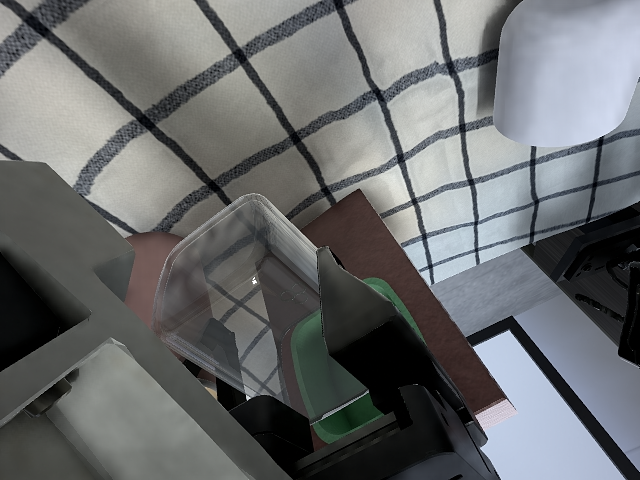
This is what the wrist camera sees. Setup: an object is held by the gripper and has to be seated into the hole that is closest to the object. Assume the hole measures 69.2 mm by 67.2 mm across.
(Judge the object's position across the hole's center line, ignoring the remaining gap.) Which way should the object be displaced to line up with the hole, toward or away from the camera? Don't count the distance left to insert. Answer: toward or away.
toward
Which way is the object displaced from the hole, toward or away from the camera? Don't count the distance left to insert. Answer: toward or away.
away
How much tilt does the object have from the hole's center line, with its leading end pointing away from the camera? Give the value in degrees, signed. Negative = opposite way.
-7
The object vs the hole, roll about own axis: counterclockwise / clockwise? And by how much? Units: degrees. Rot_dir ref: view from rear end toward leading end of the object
Counterclockwise, 1°
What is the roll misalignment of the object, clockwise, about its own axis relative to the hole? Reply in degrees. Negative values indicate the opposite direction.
-1
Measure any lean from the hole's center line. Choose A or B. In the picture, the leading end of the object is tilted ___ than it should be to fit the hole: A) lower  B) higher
A
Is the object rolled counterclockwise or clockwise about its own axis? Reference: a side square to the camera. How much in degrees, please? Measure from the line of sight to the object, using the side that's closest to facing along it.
Clockwise, 29°
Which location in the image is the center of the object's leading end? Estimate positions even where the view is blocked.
(328, 350)
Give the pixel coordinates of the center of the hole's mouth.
(353, 353)
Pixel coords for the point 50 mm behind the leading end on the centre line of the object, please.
(272, 306)
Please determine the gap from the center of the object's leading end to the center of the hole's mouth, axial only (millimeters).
10 mm
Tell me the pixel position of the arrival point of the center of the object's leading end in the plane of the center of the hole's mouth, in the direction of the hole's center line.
(337, 354)
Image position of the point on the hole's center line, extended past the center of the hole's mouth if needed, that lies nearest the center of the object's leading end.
(345, 348)
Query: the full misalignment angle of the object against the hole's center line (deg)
11°
